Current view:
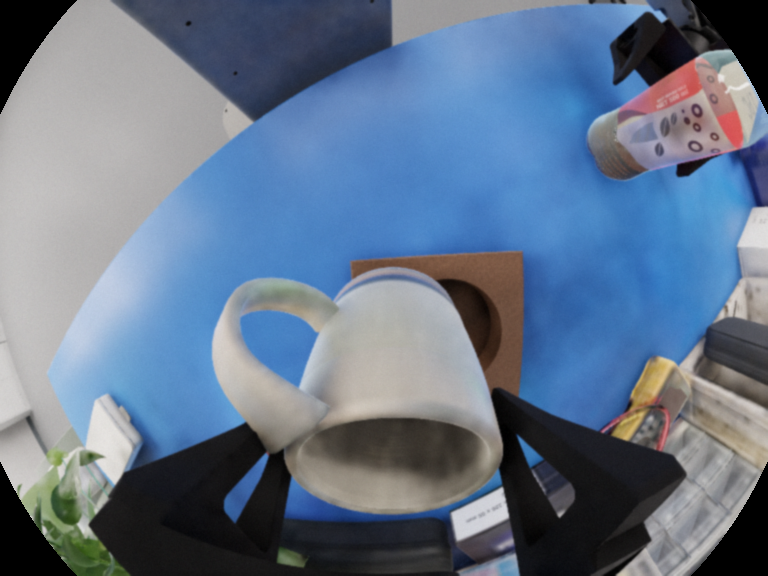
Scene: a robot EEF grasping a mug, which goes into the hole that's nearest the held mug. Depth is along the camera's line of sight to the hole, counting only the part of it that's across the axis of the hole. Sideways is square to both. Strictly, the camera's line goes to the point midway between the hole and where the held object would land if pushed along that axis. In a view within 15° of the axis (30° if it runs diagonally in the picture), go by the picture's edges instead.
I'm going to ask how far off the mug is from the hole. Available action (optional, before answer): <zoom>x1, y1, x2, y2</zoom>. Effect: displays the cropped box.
<zoom>190, 130, 590, 530</zoom>
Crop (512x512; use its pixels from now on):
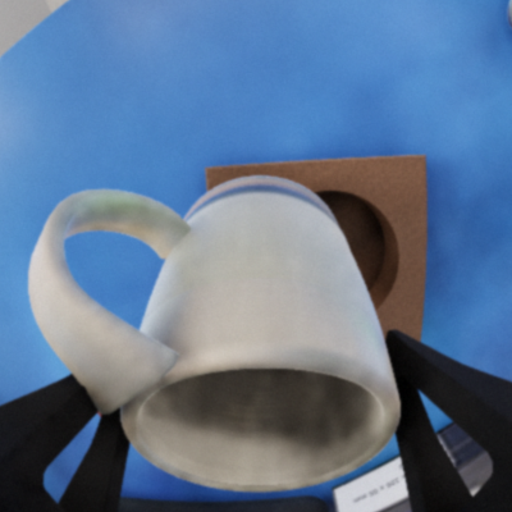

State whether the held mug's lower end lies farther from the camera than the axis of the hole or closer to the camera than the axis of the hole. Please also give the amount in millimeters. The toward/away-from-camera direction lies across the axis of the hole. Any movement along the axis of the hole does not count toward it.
Closer, 24.2 mm

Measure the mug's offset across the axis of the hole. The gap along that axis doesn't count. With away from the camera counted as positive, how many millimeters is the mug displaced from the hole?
-24.2 mm

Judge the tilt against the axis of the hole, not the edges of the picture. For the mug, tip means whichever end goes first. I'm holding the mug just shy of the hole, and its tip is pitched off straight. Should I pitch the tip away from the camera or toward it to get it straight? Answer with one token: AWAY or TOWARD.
AWAY
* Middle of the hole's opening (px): (329, 265)
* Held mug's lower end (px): (259, 256)
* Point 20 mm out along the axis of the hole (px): (336, 276)
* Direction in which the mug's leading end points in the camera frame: [0.01, -0.36, 0.93]
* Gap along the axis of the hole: 23.8 mm
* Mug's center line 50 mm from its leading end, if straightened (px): (258, 292)
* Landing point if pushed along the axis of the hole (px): (259, 245)
